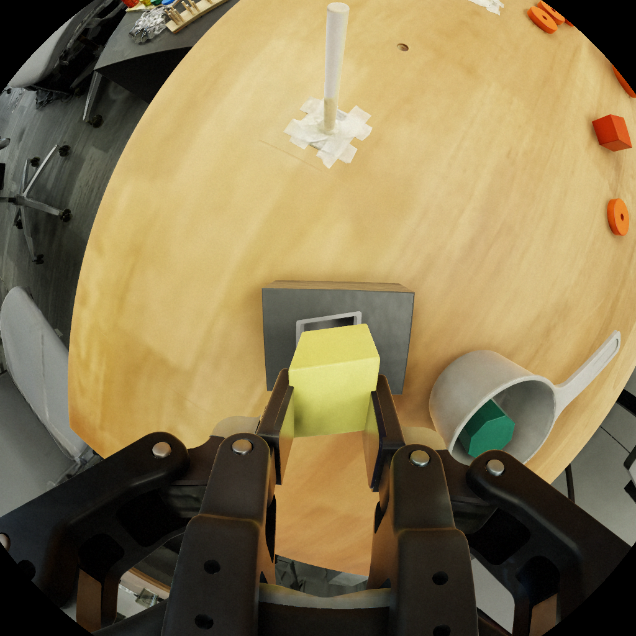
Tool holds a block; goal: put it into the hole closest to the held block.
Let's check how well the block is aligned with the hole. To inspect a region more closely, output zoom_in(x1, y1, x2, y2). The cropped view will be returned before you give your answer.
zoom_in(220, 250, 410, 440)
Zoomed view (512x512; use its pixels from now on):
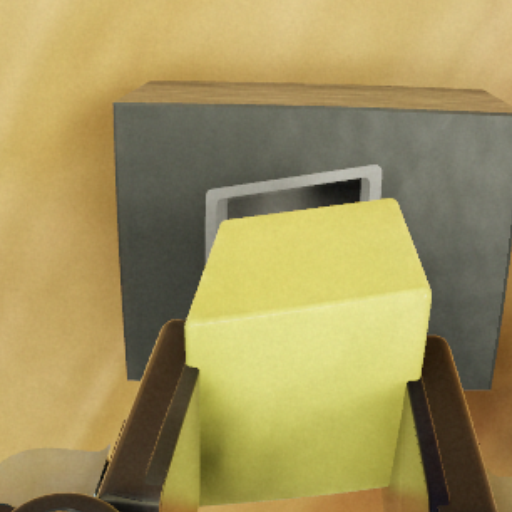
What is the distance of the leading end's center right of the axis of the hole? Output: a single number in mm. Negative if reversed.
2.9
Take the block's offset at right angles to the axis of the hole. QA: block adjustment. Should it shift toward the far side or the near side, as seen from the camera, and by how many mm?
Far side, 5.2 mm
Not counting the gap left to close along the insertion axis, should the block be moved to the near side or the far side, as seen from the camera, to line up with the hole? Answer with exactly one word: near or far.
far
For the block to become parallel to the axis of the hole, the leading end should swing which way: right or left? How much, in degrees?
0°
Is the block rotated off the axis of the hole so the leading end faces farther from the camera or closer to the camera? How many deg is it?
Closer, 3°
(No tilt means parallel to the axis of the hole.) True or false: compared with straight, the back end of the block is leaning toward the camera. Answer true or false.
false
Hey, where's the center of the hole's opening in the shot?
x=290, y=261
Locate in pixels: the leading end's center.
x=305, y=288
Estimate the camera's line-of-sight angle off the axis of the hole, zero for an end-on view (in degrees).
21°
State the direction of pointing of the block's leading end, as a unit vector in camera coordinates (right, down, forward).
[0.06, -0.30, 0.95]
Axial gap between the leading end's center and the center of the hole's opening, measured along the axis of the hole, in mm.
25.5 mm
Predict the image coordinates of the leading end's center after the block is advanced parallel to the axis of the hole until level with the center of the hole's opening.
x=306, y=237
